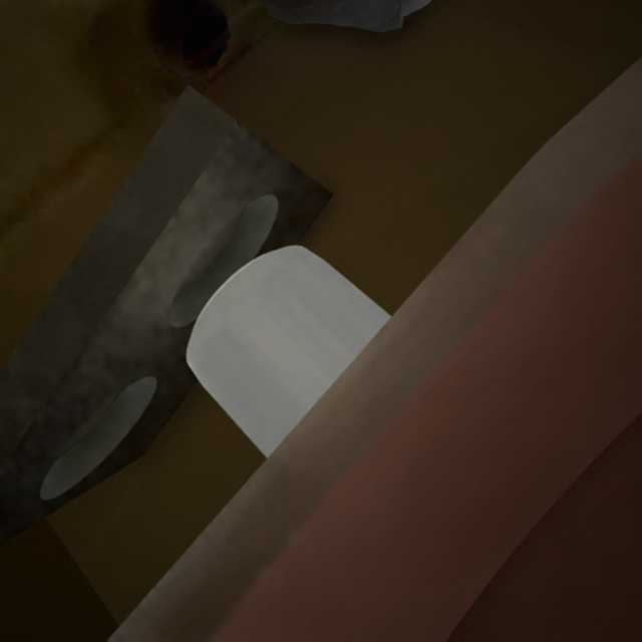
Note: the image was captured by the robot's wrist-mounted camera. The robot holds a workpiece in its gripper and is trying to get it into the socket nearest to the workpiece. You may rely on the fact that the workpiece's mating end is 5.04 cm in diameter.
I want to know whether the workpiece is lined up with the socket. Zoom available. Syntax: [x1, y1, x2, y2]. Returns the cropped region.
[40, 130, 360, 450]
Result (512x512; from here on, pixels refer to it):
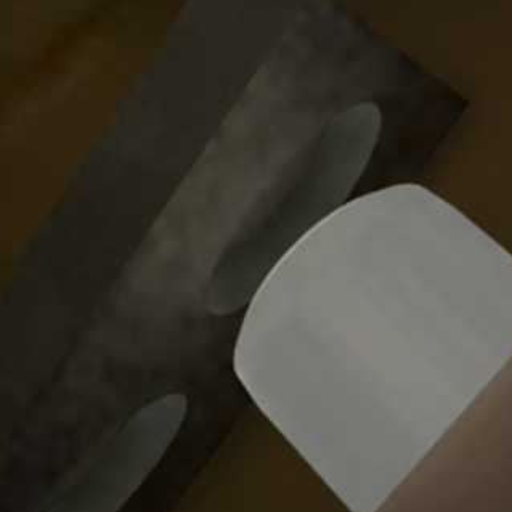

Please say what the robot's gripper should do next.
Tilt the workpiece's tail end 5 deg up in the image and 12 deg away from the camera, pivoting on its leading end. Shift the workpiece 6 mm up in the image and 10 mm away from the camera. Then guide it straight in.

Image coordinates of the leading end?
(328, 277)

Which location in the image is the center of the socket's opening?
(297, 211)

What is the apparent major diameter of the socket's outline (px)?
265 px

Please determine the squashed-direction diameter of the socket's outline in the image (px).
73 px

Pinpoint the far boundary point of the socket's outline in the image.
(321, 232)

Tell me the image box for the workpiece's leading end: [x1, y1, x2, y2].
[232, 183, 414, 366]

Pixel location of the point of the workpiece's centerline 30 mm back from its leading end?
(441, 387)

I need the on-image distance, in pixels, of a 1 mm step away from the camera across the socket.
1.4

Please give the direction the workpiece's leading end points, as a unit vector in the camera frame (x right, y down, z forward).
[-0.70, -0.65, 0.30]

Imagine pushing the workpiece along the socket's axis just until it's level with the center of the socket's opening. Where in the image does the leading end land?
(265, 227)

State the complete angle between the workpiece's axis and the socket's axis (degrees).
13 deg
